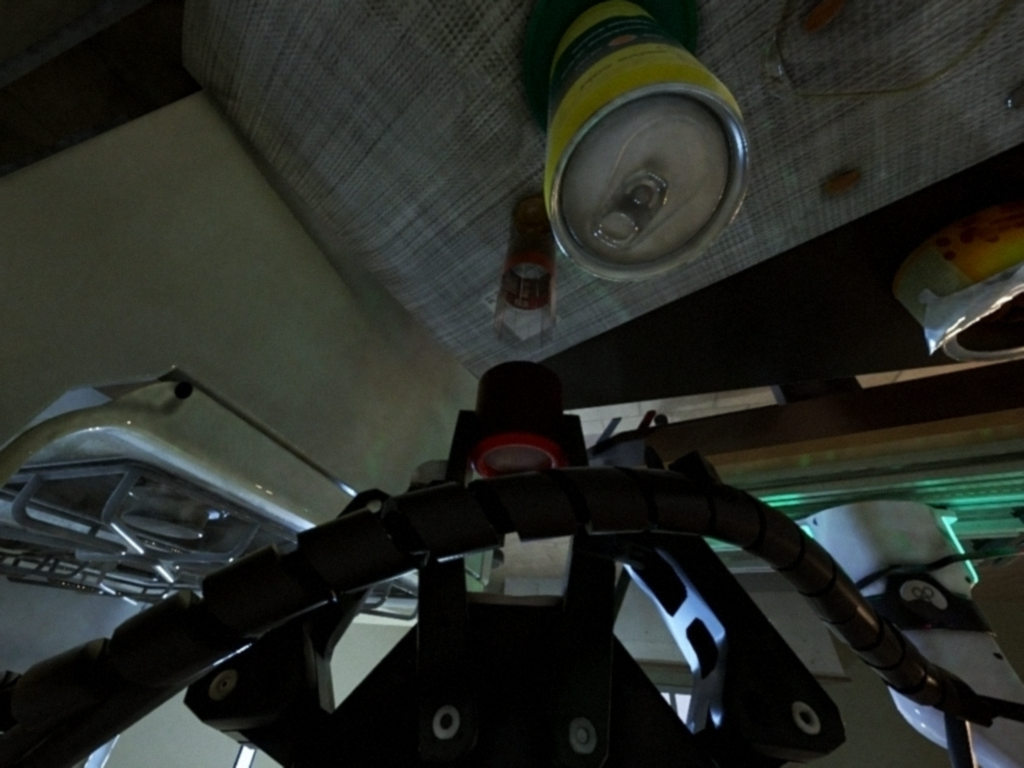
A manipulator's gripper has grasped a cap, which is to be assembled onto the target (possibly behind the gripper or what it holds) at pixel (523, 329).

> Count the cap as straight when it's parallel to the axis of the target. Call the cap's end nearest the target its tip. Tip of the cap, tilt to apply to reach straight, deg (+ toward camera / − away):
3°
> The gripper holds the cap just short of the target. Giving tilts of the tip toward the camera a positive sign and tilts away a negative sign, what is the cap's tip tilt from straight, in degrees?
-3°
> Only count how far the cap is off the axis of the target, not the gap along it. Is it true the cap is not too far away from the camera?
No
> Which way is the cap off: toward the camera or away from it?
Away from the camera, 2 mm.
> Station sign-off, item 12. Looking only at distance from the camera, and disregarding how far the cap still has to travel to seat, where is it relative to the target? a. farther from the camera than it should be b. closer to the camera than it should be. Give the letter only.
a
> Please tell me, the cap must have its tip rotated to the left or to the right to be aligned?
To the right.
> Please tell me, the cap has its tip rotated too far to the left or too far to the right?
Too far to the left.
